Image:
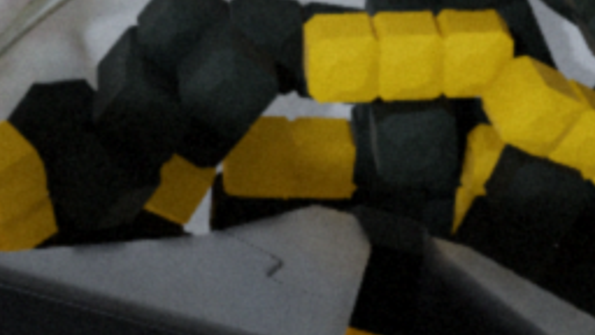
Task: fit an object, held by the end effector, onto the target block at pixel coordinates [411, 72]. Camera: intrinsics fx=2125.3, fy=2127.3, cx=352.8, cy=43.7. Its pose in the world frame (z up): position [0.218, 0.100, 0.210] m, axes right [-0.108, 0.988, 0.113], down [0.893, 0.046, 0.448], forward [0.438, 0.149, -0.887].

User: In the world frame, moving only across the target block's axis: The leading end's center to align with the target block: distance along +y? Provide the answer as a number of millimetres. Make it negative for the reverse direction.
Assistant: 8
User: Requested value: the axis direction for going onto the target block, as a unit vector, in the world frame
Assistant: [0.00, 0.00, -1.00]
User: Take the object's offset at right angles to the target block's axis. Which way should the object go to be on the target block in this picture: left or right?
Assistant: right
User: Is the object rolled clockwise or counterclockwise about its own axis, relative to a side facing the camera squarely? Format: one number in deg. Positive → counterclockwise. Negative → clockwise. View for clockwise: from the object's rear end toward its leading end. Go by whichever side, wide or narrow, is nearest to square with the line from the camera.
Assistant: -17
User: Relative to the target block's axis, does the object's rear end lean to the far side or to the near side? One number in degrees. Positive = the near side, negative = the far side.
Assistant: 7
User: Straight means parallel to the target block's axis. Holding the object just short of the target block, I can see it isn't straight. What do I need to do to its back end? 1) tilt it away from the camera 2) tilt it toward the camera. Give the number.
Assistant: 1
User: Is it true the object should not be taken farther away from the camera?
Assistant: No
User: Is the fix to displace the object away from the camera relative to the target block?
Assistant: Yes
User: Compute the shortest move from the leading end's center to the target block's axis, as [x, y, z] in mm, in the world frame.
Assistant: [-0.5, 7.9, 0.0]
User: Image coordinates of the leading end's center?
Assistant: [376, 254]
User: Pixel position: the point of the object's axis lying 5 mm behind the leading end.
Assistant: [375, 281]
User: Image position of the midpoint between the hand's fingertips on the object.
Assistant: [387, 266]
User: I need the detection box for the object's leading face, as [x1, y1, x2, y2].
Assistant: [316, 199, 437, 307]
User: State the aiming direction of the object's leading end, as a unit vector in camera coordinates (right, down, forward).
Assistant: [0.02, -0.37, 0.93]
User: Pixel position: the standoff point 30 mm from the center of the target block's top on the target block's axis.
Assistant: [457, 224]
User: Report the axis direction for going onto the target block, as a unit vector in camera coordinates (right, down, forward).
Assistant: [-0.11, -0.45, 0.89]
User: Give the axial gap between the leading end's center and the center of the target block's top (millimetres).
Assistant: 35 mm
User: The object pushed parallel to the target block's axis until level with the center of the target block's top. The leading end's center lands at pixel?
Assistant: [335, 73]
